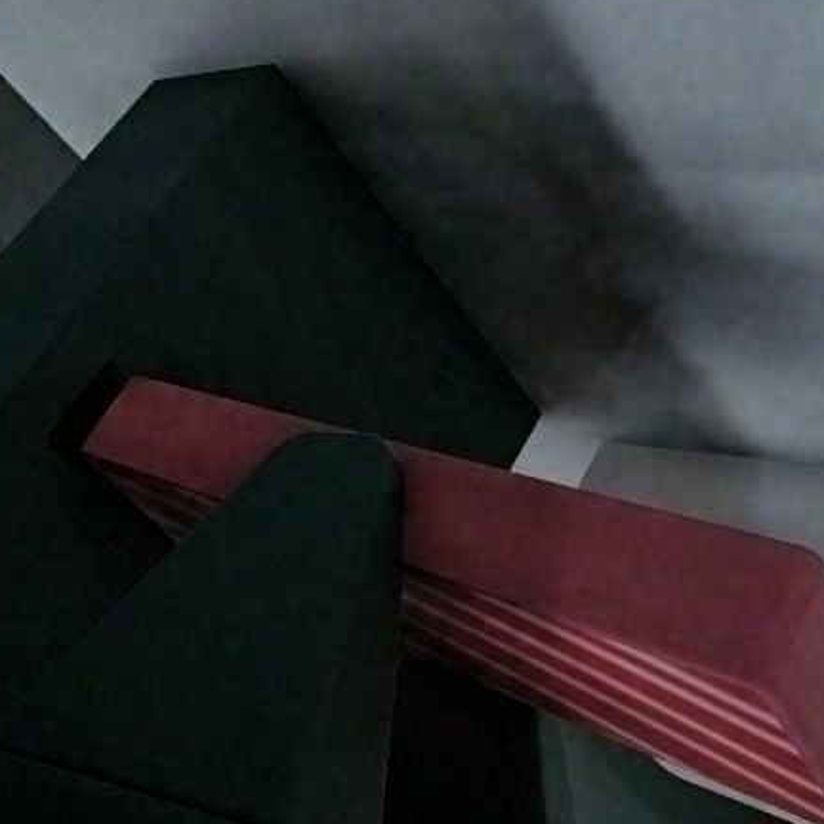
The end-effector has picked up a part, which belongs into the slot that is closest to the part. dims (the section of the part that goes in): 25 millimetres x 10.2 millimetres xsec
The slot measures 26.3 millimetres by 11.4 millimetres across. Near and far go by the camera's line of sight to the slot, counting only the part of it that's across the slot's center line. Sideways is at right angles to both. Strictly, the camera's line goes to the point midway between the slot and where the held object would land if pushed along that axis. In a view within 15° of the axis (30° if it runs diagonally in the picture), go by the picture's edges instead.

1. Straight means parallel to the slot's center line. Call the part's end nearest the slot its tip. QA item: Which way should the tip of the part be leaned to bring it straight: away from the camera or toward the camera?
The tip should be leaned 6° away from the camera.
